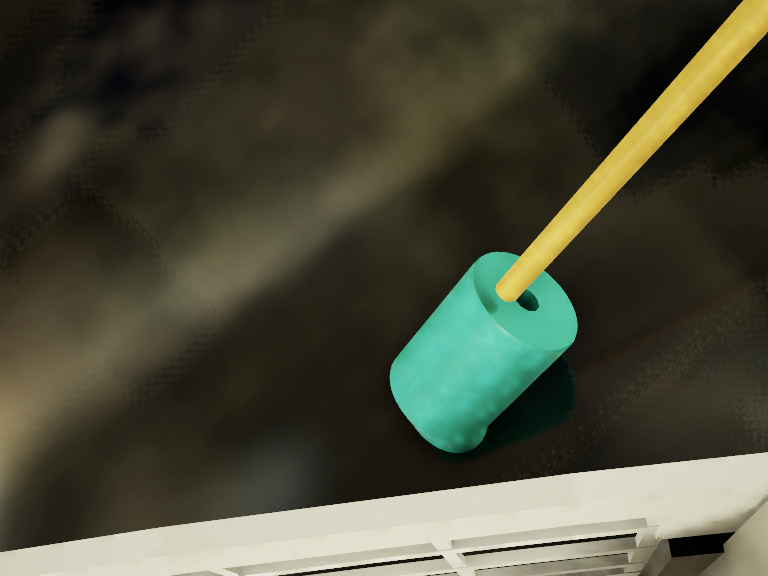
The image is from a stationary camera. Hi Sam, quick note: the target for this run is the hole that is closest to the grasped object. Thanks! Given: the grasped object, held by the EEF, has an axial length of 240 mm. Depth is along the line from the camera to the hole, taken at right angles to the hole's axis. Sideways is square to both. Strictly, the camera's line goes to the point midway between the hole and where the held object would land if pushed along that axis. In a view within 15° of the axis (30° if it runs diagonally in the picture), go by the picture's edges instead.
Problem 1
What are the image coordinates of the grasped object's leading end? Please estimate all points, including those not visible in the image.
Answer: [503, 295]

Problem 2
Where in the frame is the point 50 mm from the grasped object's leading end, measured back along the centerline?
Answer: [696, 81]

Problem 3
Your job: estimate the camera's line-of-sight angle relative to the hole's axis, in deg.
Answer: 55°

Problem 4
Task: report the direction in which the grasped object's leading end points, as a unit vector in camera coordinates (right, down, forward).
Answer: [-0.55, 0.68, 0.49]

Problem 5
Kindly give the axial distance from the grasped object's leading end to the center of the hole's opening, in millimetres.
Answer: 3.7 mm

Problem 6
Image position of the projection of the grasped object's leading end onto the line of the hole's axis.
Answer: [536, 287]

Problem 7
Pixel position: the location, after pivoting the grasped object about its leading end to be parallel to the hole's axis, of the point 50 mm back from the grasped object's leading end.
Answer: [684, 91]

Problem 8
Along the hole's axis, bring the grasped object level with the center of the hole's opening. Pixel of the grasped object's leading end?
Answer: [492, 307]

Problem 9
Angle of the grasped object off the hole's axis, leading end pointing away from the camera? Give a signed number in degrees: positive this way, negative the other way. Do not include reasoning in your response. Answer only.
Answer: -11

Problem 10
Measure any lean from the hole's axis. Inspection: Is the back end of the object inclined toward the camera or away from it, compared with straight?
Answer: The back end is inclined 11° away from the camera.

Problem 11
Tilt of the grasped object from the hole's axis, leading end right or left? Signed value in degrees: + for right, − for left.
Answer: 0

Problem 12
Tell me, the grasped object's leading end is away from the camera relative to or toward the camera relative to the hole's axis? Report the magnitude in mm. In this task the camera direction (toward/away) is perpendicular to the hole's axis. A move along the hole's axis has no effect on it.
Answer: Toward, 9.4 mm

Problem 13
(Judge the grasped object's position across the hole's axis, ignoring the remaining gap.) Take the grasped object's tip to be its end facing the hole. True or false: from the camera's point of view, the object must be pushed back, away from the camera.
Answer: True
